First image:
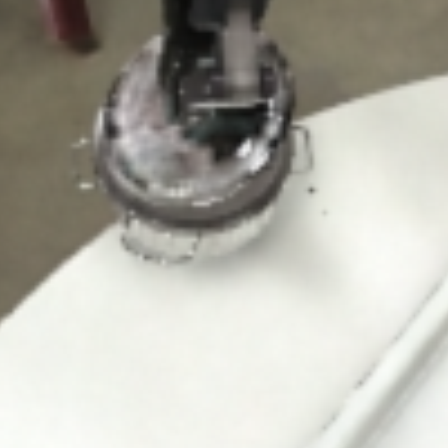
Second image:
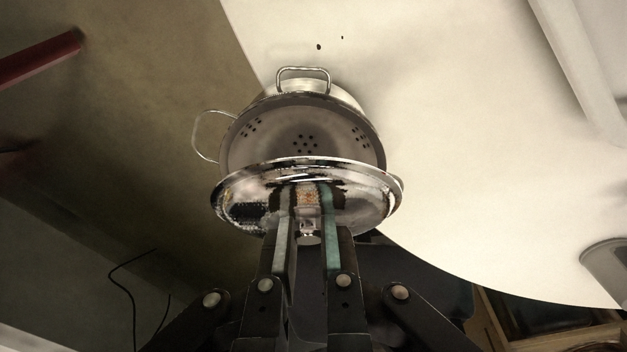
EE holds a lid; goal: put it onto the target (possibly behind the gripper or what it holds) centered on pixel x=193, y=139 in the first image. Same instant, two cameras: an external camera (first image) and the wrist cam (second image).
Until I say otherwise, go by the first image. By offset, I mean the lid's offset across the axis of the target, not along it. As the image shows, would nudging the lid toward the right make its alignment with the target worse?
Yes
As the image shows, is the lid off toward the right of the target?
Yes
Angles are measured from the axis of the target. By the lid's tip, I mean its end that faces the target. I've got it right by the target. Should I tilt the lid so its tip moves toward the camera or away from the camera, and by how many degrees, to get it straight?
Tip toward the camera, 4°
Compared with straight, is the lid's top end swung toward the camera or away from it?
The top end is swung toward the camera.
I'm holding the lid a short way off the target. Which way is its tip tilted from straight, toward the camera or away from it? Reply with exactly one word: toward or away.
away
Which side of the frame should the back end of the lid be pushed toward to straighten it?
Right
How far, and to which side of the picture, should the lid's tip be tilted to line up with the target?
21° to the left
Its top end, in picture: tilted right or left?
left
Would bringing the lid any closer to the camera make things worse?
Yes
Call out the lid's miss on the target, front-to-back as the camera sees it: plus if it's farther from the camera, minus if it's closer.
-4 mm
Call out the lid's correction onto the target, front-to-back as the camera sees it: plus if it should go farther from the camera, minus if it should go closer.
+4 mm
